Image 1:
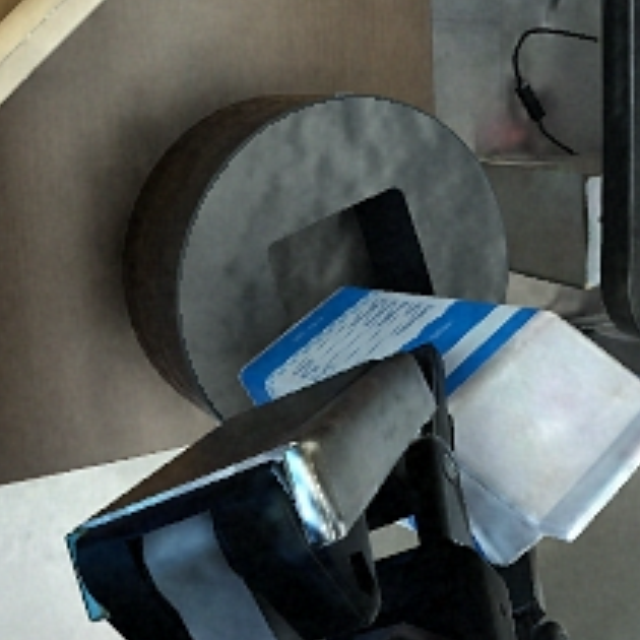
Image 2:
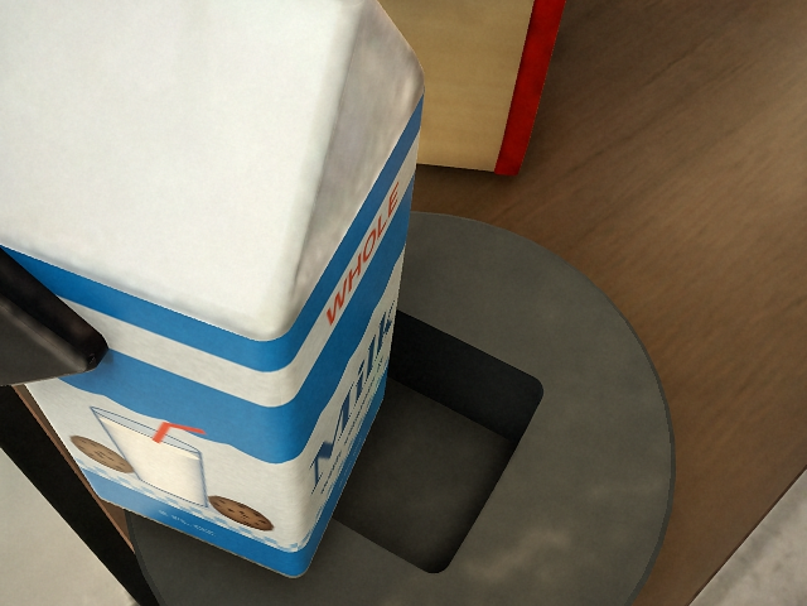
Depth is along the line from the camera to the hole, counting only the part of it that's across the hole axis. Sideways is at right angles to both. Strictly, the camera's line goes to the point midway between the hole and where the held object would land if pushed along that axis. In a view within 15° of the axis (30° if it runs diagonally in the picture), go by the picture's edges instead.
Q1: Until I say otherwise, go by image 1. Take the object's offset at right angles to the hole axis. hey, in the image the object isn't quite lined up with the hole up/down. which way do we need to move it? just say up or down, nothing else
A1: up
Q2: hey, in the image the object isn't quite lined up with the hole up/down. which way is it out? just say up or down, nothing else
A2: down
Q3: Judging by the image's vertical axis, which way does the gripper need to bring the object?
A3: Up
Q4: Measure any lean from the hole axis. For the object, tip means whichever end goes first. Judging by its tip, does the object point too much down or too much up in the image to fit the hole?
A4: down
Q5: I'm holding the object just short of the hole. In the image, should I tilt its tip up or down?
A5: Up
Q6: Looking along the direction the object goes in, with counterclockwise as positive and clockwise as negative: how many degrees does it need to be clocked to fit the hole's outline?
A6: -10°
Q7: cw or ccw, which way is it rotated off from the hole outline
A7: ccw
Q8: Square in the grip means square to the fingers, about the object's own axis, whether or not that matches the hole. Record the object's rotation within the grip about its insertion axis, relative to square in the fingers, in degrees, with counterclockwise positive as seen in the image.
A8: -2°
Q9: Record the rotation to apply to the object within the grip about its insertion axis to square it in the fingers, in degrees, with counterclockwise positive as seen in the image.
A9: +2°
